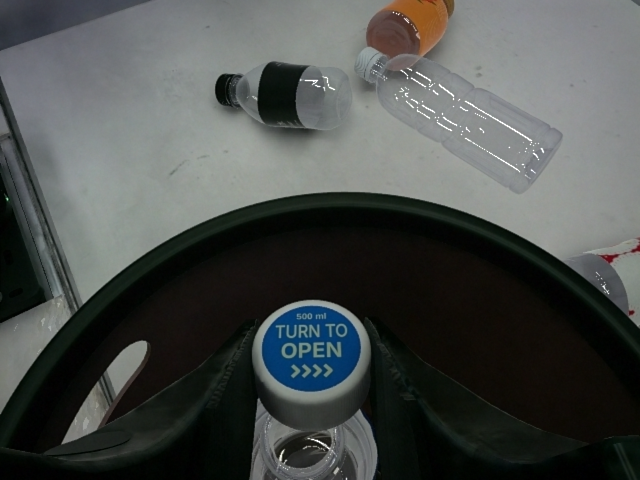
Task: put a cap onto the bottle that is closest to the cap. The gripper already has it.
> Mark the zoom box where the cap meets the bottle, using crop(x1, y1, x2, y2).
crop(150, 230, 400, 480)
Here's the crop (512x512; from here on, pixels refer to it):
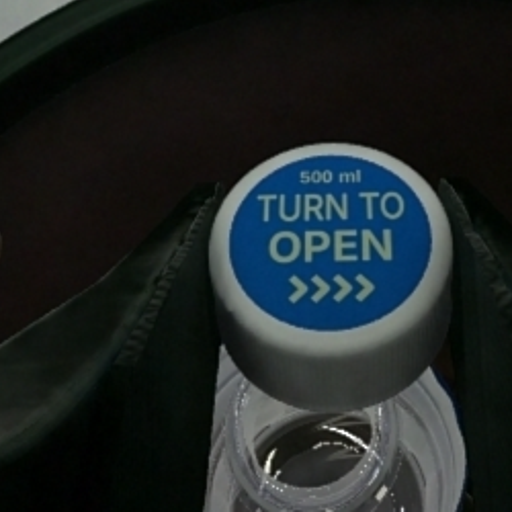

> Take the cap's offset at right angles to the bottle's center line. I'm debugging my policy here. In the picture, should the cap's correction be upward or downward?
Downward

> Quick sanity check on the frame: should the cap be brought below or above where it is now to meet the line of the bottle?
Below

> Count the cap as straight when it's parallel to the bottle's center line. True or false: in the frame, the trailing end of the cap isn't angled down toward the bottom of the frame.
True
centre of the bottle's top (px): (308, 415)
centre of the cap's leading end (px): (333, 298)
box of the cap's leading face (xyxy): [216, 199, 451, 413]
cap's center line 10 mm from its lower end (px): (331, 258)
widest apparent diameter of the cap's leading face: 235 px
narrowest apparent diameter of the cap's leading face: 212 px
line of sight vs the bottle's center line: 9.7°
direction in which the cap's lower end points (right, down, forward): [0.02, 0.69, 0.72]
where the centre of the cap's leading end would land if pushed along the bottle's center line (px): (338, 366)
